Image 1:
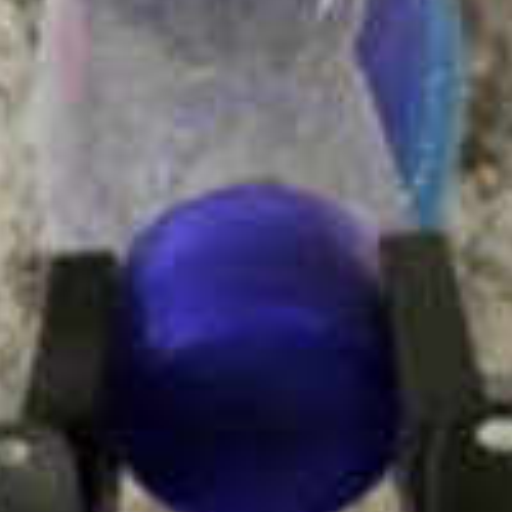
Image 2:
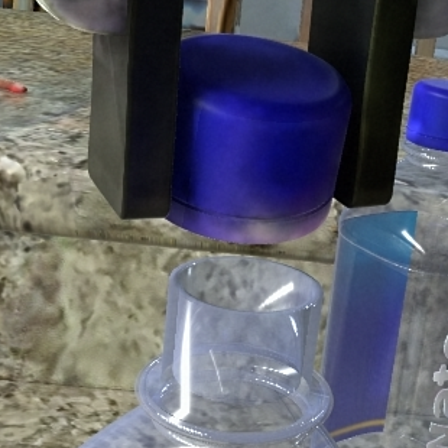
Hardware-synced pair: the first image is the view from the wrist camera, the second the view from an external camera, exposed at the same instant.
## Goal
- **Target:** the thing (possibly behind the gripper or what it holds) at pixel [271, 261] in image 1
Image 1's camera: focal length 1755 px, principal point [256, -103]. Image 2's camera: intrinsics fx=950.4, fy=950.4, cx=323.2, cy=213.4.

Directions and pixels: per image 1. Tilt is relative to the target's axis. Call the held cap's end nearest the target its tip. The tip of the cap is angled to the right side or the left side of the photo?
It is angled to the right side.
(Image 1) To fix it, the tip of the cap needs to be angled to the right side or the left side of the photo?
It needs to be angled to the left side.
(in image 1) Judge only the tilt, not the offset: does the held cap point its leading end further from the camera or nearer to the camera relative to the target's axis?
nearer
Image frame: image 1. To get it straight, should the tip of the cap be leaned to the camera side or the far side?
Lean it 13° to the far side.
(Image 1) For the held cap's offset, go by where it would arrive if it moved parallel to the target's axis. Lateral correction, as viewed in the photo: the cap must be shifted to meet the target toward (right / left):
Right
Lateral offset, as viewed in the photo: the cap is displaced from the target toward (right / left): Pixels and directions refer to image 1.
Left
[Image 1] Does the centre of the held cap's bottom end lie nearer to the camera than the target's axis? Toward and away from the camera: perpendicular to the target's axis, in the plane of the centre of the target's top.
yes
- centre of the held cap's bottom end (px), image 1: [254, 298]
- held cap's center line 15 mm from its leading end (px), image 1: [258, 391]
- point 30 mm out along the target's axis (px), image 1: [286, 383]
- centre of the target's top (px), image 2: [247, 283]
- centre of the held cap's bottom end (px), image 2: [235, 191]
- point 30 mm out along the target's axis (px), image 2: [265, 103]
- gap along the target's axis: 15.1 mm
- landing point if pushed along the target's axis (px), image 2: [226, 278]
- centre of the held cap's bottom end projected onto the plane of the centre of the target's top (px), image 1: [248, 242]
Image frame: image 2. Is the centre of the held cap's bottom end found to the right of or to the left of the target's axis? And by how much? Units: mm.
3.4 mm left
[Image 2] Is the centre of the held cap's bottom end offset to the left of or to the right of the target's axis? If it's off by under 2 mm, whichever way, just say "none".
left
